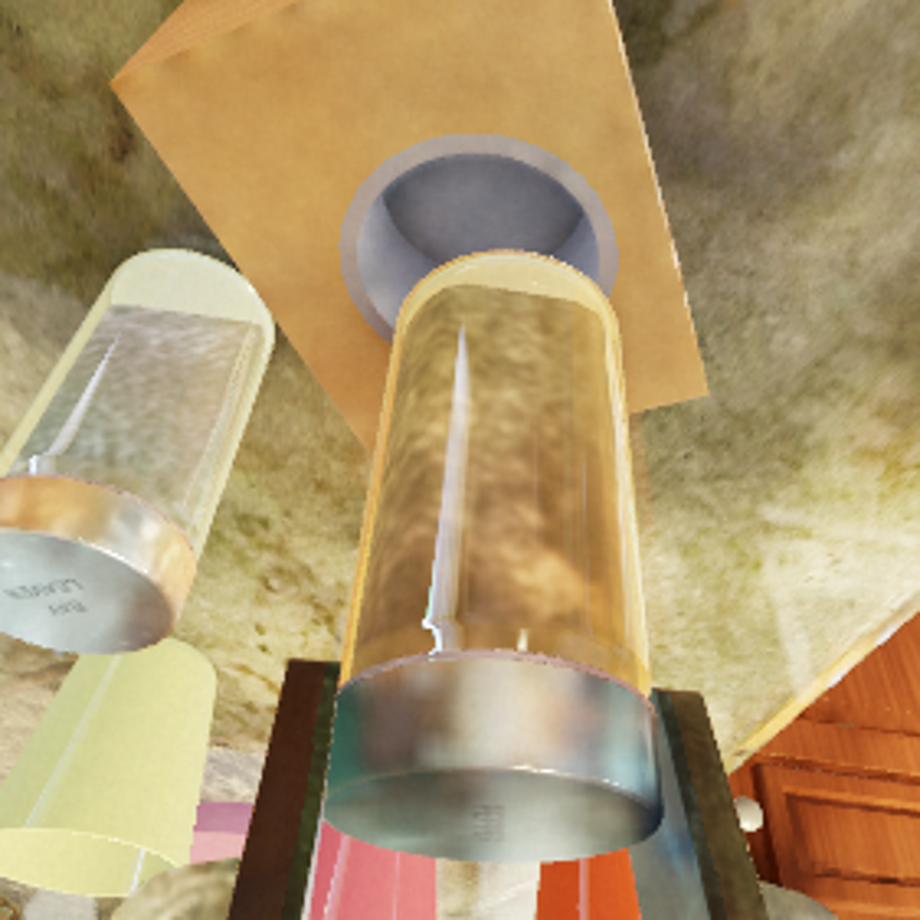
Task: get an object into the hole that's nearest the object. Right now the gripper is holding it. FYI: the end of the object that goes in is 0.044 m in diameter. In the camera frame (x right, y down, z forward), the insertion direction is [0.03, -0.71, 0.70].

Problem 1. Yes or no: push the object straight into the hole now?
No. Tilt the object's tail end 5 degrees towards the camera, pivoting on its leading end. Shift the object 6.5 mm left and 12.4 mm towards the camera. Then push it straight in.
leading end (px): (507,333)
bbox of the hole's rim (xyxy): [358, 153, 599, 360]
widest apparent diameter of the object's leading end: 213 px
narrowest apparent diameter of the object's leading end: 159 px
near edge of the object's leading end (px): (514,245)
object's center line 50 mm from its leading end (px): (499,546)
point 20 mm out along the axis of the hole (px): (473,331)
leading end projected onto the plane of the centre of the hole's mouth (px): (507,321)
